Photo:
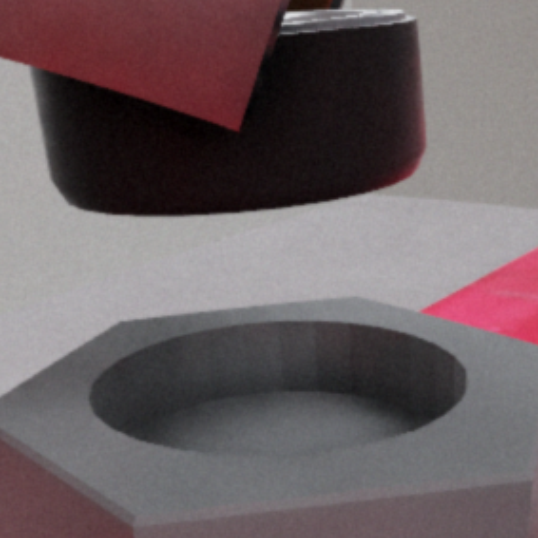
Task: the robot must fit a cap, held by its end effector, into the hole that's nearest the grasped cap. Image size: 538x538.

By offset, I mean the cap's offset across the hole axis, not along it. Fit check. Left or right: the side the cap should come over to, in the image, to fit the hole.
Right

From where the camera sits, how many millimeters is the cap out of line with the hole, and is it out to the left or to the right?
1.9 mm, to the left

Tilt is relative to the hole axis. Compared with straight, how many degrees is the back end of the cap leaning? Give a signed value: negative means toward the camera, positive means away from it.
-4.3°

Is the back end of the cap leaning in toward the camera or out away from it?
toward

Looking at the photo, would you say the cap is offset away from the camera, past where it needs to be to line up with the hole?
Yes

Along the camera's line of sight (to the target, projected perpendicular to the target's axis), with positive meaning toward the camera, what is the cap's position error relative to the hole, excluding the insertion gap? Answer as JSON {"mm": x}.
{"mm": -5.3}

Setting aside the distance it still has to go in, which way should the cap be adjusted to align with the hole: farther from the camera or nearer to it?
Nearer
